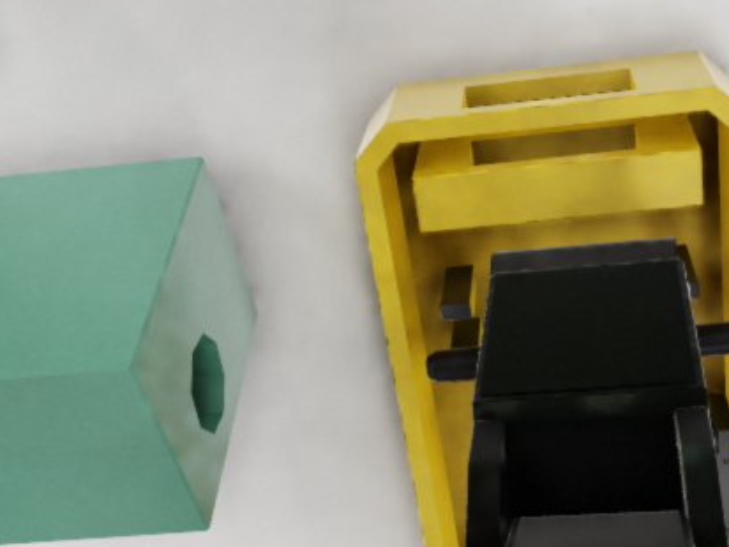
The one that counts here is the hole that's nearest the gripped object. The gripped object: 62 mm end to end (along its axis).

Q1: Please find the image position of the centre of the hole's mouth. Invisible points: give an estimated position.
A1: (208, 383)

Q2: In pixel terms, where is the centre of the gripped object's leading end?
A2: (427, 367)

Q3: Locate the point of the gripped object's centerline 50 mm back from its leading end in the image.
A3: (699, 340)

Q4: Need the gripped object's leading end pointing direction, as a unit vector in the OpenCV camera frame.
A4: [-0.99, 0.11, 0.09]

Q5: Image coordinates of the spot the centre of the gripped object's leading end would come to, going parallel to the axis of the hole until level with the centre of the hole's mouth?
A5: (212, 384)

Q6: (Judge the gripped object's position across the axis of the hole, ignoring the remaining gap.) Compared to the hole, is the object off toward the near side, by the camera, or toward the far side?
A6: Toward the far side, 2 mm.

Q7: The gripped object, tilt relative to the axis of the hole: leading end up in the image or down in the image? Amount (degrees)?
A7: down, 1 degree

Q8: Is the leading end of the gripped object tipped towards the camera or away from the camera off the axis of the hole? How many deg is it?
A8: 0 degrees

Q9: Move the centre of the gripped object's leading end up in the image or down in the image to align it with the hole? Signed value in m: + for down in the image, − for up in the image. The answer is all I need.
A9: 0.000
